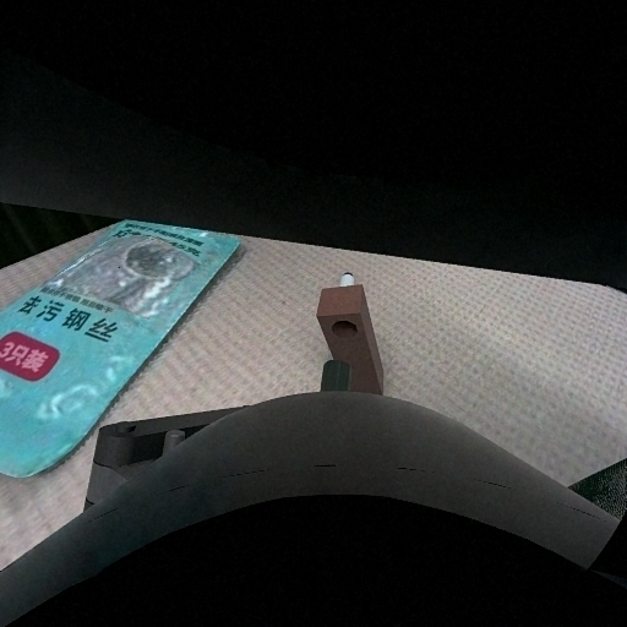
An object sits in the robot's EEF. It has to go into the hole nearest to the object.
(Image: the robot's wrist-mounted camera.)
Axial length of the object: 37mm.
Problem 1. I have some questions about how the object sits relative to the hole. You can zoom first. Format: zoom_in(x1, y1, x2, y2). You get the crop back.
zoom_in(280, 290, 410, 420)
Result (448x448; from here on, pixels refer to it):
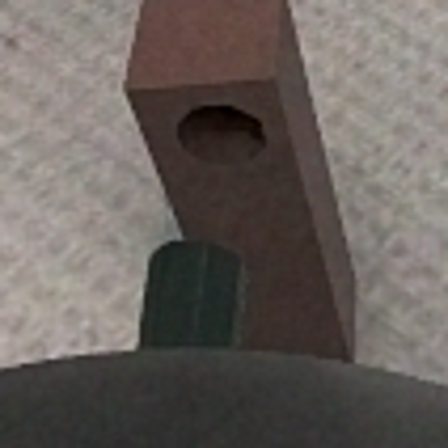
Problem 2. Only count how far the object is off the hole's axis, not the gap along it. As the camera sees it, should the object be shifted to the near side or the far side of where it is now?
the far side
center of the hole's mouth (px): (220, 135)
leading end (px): (198, 262)
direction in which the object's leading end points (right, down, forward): [0.16, -0.79, 0.60]
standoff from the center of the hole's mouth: 31 mm
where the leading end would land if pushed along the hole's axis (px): (217, 121)
